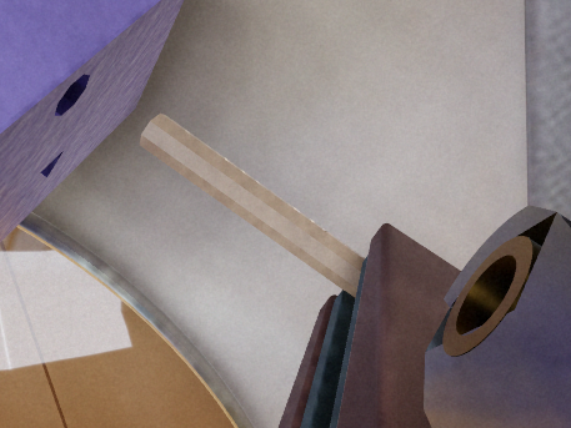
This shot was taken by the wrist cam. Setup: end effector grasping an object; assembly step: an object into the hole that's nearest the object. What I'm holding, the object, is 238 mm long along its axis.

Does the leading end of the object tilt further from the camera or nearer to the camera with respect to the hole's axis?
further
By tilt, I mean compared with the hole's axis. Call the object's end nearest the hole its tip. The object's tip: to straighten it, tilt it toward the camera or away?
Toward, by 13°.
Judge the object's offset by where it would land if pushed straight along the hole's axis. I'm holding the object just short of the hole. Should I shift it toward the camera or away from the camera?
I should shift it away from the camera.
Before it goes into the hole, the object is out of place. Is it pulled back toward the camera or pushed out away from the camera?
Pulled back
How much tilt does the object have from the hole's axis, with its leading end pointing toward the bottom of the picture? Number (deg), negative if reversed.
1
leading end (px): (152, 129)
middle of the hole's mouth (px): (72, 95)
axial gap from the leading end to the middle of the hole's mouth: 13.8 mm
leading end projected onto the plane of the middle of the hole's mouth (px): (81, 77)
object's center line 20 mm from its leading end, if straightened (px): (250, 202)
